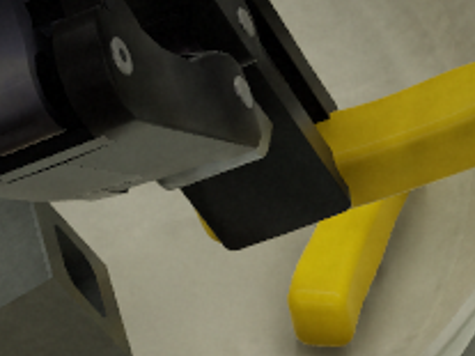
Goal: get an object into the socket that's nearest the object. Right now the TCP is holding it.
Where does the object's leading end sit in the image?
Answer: [196, 203]
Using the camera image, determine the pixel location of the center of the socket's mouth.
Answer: [80, 271]
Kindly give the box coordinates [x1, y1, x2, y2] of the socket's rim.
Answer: [54, 223, 106, 318]
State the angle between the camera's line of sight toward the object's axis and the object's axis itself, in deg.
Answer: 76
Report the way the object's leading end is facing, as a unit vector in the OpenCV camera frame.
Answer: [-0.92, 0.28, 0.28]
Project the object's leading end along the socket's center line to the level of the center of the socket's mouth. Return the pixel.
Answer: [79, 271]
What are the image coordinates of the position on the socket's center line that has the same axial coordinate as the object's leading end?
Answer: [197, 203]
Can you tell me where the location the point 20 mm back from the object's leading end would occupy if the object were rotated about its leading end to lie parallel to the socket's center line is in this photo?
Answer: [305, 140]
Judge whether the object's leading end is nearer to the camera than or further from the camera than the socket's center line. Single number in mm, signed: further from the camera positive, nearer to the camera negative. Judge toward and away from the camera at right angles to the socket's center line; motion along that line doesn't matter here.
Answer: -0.6
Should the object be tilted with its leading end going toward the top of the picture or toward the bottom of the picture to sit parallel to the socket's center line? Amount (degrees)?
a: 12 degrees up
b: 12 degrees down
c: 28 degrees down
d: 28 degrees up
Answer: b
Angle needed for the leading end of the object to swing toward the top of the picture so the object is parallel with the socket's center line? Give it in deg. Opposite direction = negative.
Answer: -12
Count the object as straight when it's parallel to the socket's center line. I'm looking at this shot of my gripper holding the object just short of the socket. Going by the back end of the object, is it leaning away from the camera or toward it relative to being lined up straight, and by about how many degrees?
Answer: Toward the camera, 3°
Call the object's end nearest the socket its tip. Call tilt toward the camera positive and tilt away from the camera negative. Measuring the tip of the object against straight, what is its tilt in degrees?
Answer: -3°
